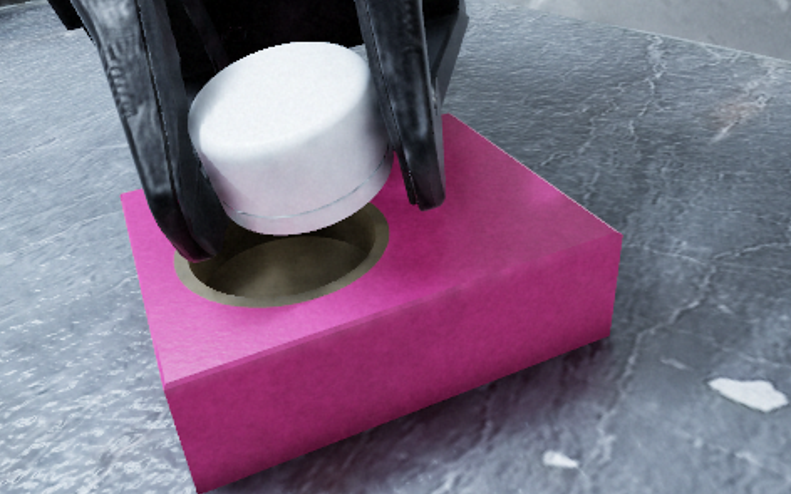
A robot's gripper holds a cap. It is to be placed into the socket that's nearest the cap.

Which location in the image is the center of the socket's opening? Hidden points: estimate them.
(282, 239)
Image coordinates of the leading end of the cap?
(306, 170)
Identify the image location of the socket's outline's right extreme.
(374, 224)
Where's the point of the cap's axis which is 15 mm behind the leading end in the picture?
(279, 97)
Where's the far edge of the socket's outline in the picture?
(277, 194)
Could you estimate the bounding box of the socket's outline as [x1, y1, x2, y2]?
[187, 192, 375, 297]
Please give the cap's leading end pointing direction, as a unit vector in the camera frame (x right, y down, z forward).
[0.20, 0.70, 0.68]
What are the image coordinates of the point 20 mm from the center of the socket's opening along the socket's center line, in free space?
(264, 131)
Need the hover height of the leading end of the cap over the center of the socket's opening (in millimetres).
10 mm
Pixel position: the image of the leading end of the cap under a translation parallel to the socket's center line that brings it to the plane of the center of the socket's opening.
(313, 223)
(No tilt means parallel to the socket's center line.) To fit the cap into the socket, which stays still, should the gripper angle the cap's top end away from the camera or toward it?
Angle the top end 11 degrees away from the camera.
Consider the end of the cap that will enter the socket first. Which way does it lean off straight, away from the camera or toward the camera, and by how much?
Away from the camera, 11°
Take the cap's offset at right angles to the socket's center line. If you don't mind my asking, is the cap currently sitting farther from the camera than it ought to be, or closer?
farther
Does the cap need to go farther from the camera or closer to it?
Closer to the camera, by 4 mm.
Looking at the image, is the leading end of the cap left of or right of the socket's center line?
right
